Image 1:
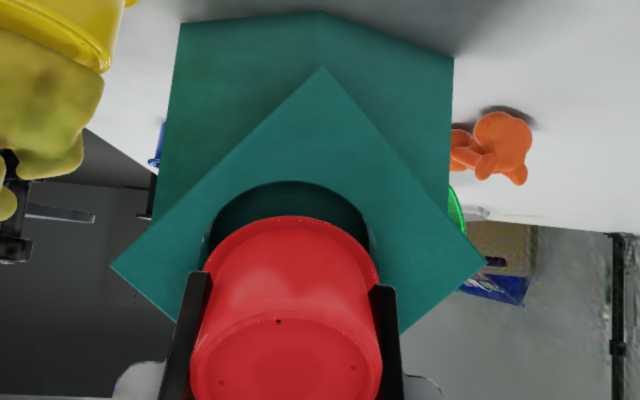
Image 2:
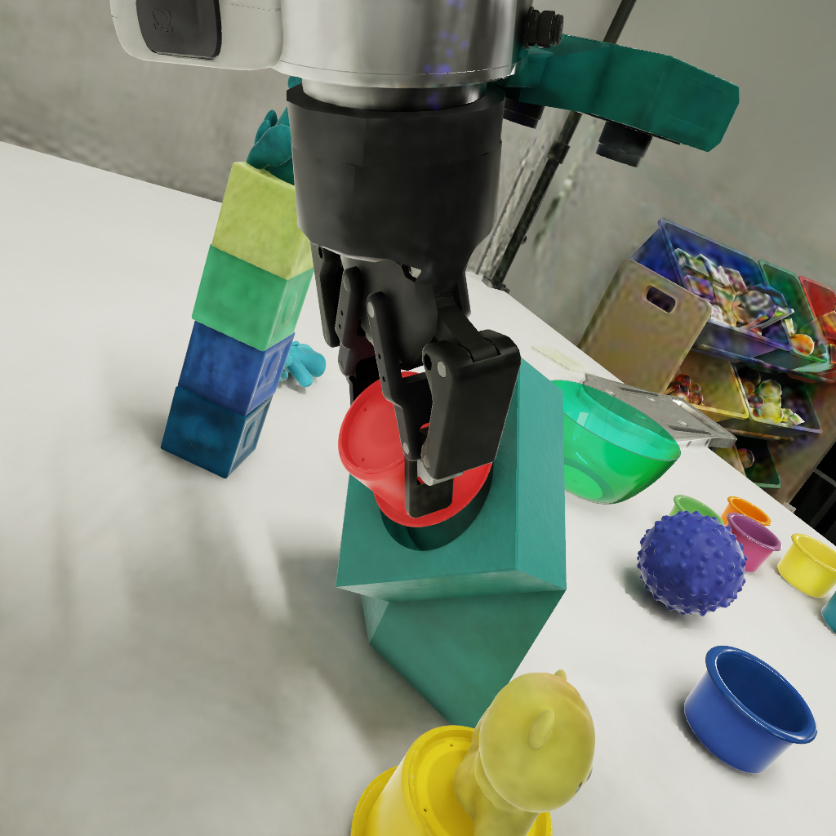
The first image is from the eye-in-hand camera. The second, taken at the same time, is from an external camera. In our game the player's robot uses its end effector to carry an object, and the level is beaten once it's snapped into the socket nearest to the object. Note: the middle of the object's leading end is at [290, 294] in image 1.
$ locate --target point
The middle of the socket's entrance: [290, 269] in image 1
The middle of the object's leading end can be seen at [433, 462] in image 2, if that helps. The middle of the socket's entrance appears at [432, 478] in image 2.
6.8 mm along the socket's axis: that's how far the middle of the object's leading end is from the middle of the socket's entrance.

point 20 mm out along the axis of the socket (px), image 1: [290, 292]
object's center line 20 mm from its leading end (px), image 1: [289, 329]
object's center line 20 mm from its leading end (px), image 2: [411, 444]
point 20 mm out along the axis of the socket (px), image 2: [407, 466]
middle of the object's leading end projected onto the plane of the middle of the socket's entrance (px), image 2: [441, 466]
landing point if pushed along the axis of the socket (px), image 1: [290, 286]
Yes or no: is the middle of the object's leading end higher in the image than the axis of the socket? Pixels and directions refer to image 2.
yes
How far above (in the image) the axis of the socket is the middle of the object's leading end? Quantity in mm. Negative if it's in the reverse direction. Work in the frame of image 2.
7.5
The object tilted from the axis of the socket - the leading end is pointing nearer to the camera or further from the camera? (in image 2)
further
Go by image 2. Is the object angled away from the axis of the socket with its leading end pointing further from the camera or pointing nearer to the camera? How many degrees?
further, 3 deg
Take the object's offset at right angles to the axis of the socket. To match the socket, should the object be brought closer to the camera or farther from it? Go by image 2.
Farther
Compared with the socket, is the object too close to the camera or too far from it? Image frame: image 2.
Too close
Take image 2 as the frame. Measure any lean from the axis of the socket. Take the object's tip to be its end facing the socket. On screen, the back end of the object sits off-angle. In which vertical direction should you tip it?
Down
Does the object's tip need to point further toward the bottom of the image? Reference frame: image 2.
No
